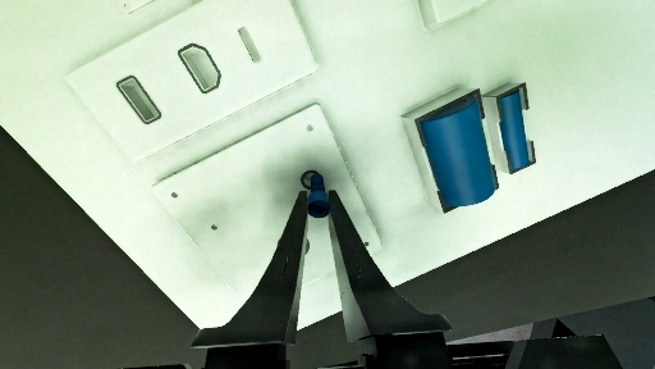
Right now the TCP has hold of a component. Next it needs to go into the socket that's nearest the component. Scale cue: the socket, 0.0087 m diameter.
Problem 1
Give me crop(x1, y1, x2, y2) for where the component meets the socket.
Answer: crop(260, 120, 390, 250)
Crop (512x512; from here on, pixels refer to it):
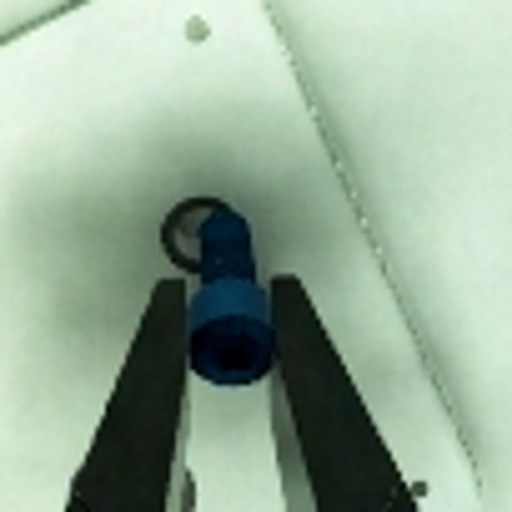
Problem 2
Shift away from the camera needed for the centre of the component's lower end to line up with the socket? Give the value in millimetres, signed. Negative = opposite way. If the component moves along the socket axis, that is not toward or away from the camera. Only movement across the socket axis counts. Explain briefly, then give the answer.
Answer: Leading end at (224, 231), socket at (201, 235)
Gap along the axis ≈ 2.0 mm
Pushed straight in, it lands at (223, 227)
Its miss has a component of 4.1 px toward the camera
Scale that way ≈ 5.98 px/mm
Offset = 4.1 / 5.98 = 0.7 mm
Final answer: 0.7
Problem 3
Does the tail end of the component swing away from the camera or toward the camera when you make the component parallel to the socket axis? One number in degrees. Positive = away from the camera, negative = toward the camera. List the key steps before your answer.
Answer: If it were straight, the component would be seen about 20° from end-on
It's seen about 33° from end-on
Its tail end leans 33 - 20 = 13° away from the camera, so its leading end points toward the camera
Final answer: -13
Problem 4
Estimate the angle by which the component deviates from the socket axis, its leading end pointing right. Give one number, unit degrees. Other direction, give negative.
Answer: 5
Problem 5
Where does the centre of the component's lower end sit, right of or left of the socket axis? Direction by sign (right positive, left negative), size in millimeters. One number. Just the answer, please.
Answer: 3.6
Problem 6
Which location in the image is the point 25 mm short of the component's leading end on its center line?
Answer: (230, 333)
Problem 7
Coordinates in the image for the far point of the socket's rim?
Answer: (207, 261)
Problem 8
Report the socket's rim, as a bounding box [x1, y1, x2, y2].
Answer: [174, 209, 229, 261]
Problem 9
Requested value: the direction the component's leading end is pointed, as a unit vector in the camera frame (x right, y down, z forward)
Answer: [-0.07, -0.56, 0.82]
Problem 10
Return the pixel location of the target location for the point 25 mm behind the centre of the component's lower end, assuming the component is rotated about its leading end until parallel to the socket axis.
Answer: (238, 294)
